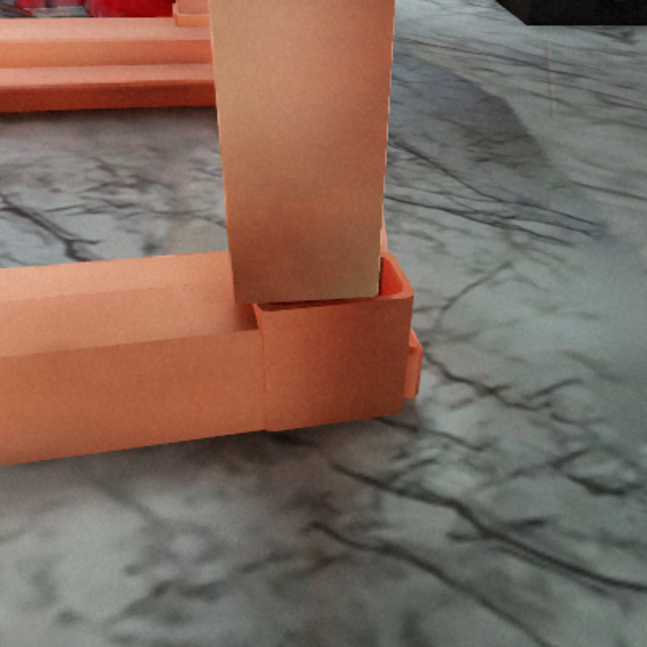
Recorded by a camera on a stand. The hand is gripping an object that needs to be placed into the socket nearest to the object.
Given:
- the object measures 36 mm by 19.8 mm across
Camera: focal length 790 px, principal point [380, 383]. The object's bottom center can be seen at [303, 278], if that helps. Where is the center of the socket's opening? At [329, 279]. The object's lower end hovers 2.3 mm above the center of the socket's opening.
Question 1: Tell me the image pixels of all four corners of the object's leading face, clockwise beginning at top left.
[230, 261], [366, 254], [379, 296], [232, 304]
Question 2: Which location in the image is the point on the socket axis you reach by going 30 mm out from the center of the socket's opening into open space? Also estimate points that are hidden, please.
[332, 170]
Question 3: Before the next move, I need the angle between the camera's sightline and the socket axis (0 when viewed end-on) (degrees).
59°
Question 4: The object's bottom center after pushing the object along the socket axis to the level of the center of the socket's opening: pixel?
[303, 286]
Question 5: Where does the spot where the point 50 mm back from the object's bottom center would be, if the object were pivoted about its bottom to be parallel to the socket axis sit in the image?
[303, 78]
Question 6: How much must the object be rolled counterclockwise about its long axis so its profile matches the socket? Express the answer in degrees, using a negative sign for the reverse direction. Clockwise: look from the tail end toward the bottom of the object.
6
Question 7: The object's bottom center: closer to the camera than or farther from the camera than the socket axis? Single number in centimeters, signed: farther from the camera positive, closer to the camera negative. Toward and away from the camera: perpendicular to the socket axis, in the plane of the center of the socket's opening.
-0.35
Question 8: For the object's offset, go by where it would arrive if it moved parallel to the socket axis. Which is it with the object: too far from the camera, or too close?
Too close to the camera, 3.5 mm.
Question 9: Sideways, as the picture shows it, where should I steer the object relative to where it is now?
Further right
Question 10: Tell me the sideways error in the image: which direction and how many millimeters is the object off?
Left, 6.8 mm
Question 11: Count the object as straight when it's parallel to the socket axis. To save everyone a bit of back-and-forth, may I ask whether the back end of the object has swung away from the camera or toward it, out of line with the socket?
Toward
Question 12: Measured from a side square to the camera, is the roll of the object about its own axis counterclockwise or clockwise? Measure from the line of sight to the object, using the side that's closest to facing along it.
counterclockwise
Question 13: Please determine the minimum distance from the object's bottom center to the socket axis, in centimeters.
0.76 cm
